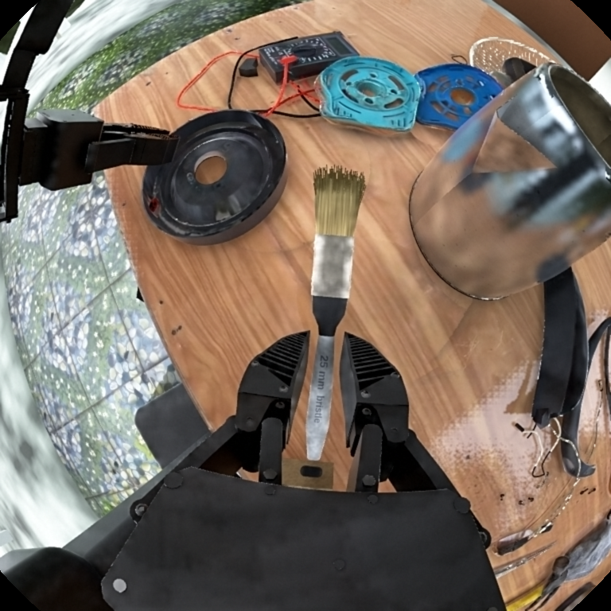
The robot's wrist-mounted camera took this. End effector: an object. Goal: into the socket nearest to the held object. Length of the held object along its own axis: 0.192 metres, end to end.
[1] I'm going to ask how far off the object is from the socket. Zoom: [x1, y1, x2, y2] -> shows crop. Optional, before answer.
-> [250, 380, 350, 480]
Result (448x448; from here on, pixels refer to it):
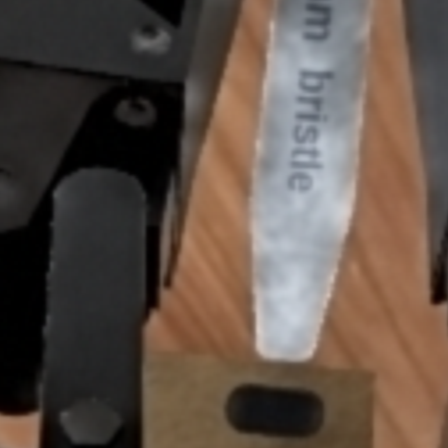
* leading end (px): [285, 347]
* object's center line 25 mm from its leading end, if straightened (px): [296, 257]
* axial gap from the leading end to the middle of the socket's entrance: 20.3 mm
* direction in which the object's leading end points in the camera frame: [-0.07, 0.98, 0.19]
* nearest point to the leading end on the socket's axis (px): [282, 349]
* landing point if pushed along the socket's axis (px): [277, 409]
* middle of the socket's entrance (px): [275, 411]
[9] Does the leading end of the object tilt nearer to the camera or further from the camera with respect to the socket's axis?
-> nearer
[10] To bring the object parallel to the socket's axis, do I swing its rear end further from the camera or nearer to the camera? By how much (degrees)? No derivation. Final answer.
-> 15 degrees nearer
